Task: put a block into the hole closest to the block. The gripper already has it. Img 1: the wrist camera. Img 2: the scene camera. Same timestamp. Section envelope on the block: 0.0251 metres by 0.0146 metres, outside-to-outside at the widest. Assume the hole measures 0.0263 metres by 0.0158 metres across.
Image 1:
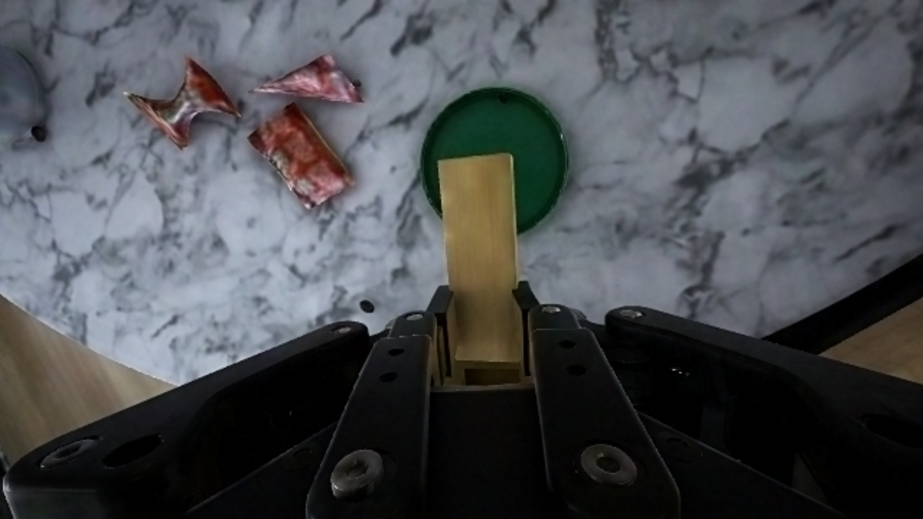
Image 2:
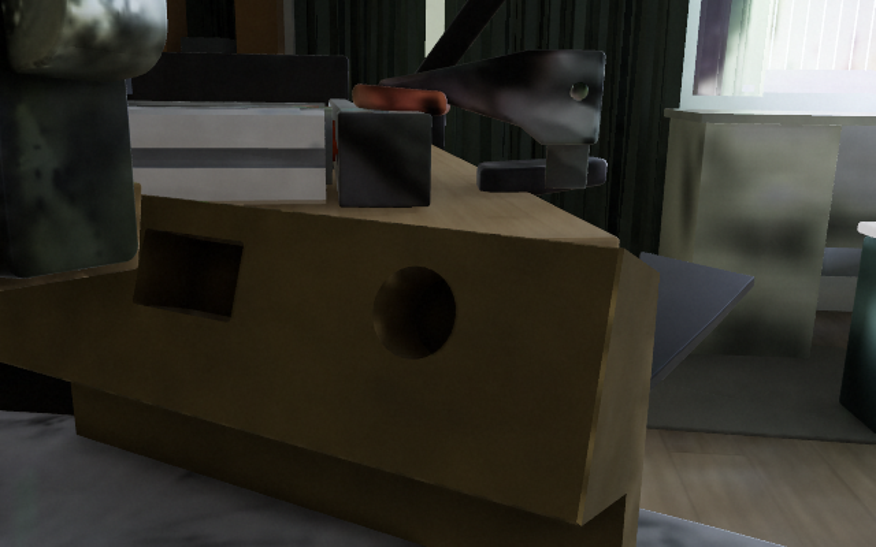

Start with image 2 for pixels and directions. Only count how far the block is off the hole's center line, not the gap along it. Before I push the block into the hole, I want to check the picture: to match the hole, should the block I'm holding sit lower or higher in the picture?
lower

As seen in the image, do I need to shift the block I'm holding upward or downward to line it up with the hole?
downward

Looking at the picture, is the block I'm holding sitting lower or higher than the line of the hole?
higher

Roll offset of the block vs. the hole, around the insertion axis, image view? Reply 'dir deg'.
cw 5

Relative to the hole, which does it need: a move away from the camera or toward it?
toward

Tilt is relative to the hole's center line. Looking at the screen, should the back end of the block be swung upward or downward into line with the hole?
upward

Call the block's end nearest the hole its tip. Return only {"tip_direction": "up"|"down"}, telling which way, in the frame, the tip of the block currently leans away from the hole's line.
{"tip_direction": "up"}

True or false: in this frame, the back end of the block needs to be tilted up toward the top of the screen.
True
